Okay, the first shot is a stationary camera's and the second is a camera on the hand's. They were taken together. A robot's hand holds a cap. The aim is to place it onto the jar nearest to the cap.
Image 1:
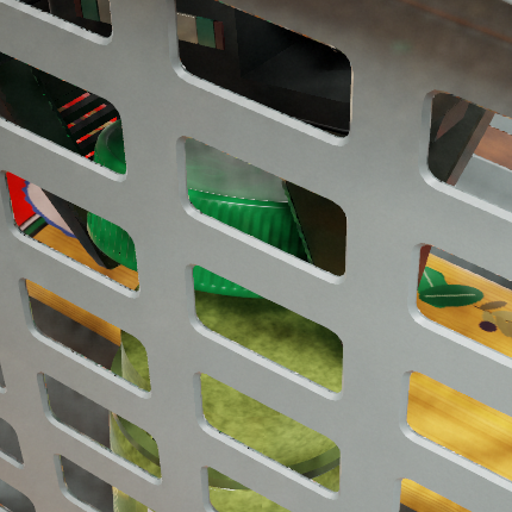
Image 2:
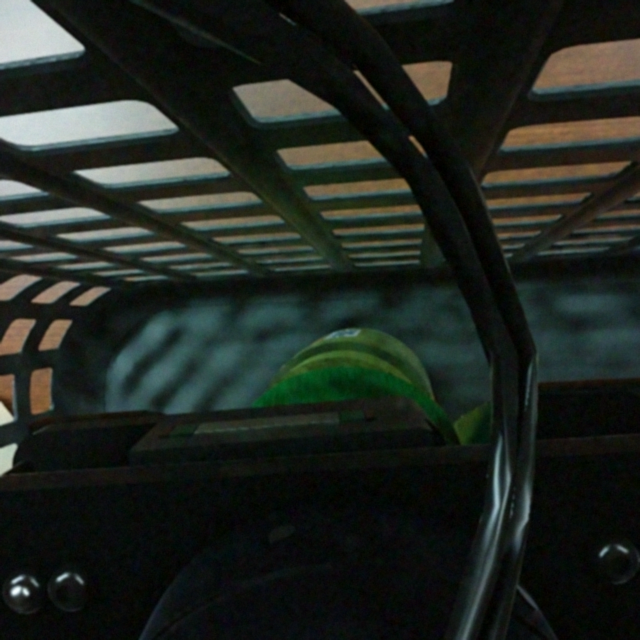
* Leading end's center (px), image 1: (240, 237)
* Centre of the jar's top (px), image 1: (251, 323)
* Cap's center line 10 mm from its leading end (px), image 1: (245, 195)
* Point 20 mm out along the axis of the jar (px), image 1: (253, 257)
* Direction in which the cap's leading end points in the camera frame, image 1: [-0.15, 0.93, 0.35]
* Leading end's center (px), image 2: (344, 473)
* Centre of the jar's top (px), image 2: (339, 447)
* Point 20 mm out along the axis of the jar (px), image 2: (332, 468)
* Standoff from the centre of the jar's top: 23.5 mm
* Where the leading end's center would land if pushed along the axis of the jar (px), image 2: (351, 448)
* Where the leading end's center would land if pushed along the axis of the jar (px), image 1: (238, 316)

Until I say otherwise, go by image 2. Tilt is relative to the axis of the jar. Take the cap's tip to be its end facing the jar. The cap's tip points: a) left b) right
a

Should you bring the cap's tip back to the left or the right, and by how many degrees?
The right, 12.2°

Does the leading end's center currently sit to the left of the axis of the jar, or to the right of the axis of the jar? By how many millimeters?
3.7 mm right

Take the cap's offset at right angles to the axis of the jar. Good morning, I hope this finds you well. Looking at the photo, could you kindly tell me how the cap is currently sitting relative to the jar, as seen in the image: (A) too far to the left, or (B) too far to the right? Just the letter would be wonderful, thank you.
B

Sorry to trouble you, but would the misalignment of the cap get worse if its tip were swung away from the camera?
No

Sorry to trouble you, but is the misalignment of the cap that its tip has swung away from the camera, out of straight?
No
